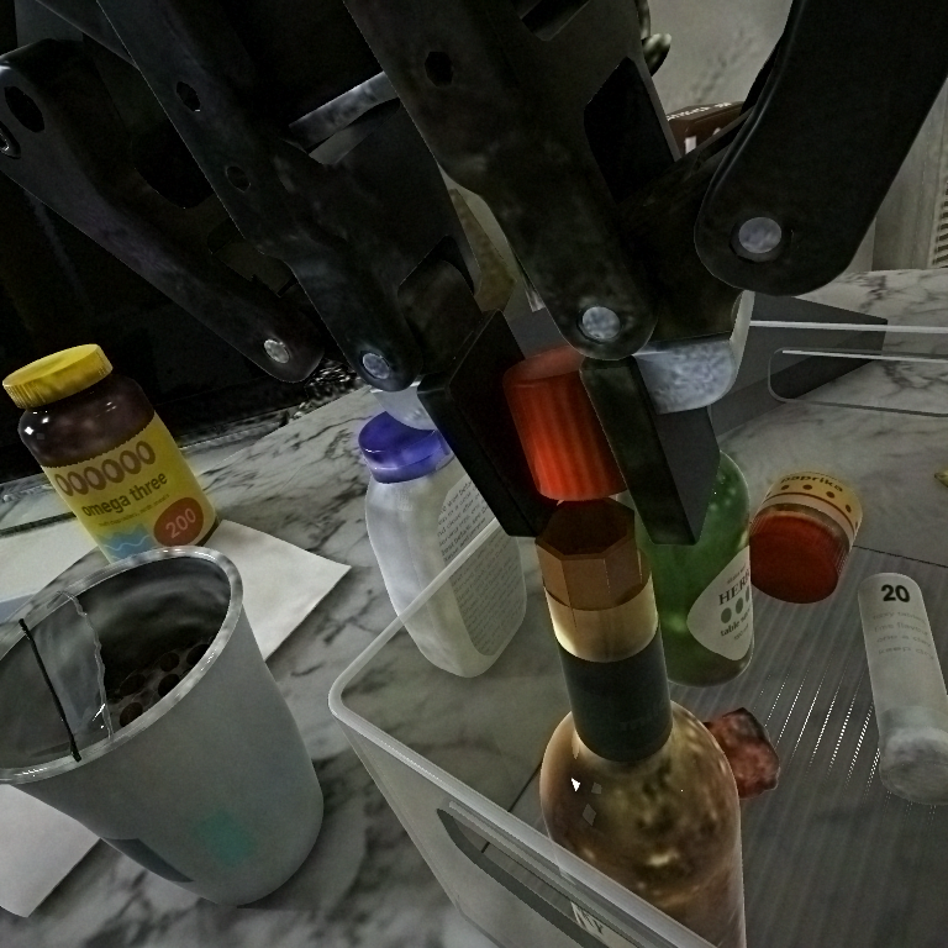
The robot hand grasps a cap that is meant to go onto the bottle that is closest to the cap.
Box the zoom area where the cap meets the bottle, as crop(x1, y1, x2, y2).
crop(430, 310, 740, 620)
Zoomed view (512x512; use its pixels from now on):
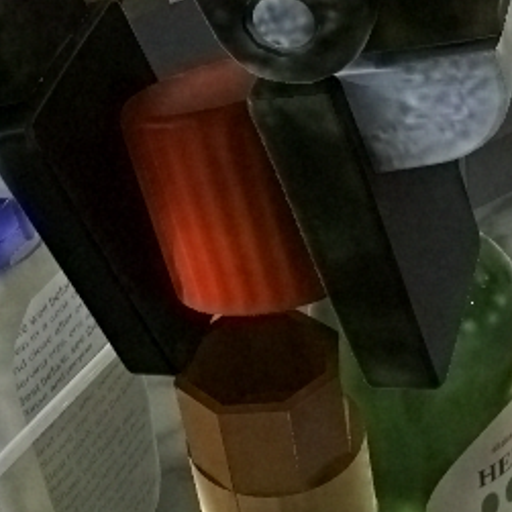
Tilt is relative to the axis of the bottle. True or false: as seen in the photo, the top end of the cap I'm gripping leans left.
True
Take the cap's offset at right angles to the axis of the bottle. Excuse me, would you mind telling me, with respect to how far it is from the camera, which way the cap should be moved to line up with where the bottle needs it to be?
Nearer the camera
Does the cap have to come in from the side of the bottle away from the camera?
Yes
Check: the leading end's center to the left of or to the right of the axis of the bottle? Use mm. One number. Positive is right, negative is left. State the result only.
4.0
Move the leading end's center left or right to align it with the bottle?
left
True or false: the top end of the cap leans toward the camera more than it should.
False
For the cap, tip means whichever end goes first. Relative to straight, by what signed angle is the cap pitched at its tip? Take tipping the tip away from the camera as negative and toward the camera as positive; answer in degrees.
+13°
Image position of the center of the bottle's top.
(256, 357)
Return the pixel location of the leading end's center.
(279, 267)
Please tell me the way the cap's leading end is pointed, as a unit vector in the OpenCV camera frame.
[0.29, 0.90, 0.32]
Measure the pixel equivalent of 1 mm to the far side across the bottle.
5.8
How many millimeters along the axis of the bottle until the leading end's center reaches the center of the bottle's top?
9.3 mm
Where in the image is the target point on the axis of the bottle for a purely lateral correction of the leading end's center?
(244, 289)
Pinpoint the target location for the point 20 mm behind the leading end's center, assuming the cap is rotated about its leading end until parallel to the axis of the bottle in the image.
(251, 97)
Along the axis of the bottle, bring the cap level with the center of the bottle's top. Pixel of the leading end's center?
(290, 336)
